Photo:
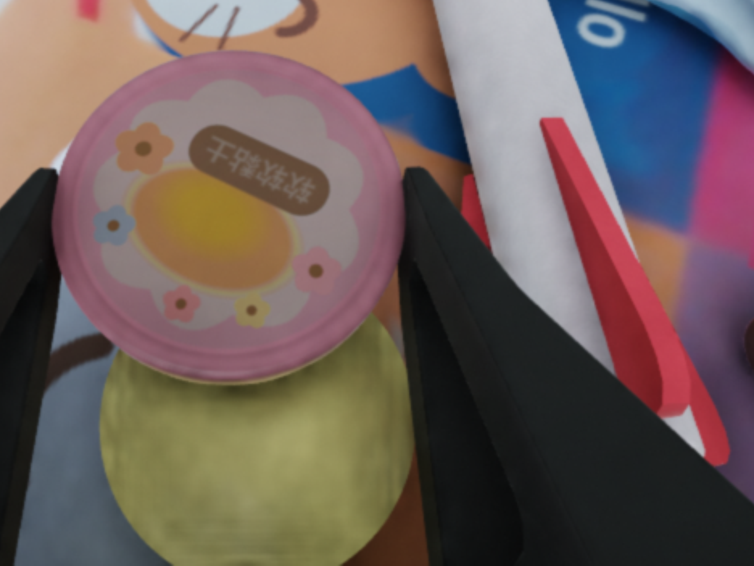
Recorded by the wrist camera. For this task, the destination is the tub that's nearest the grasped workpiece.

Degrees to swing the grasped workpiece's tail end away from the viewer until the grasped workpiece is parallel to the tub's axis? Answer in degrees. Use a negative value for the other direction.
7

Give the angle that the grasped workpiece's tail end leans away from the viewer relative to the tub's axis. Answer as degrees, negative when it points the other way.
-7

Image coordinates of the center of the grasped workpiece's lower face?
(230, 214)

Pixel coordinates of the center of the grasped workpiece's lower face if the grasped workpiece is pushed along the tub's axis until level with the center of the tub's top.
(234, 252)

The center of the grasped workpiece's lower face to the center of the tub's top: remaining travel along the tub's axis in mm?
14.3 mm

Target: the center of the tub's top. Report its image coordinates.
(257, 406)

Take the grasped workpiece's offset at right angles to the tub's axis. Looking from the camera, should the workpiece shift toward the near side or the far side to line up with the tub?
Near side

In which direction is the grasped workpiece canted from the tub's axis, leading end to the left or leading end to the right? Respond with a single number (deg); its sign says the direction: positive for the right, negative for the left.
0

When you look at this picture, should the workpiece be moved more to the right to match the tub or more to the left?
right

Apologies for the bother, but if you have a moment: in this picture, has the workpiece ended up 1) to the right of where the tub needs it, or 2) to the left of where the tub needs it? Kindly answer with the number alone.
2

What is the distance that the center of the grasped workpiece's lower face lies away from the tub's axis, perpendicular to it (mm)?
28.3 mm
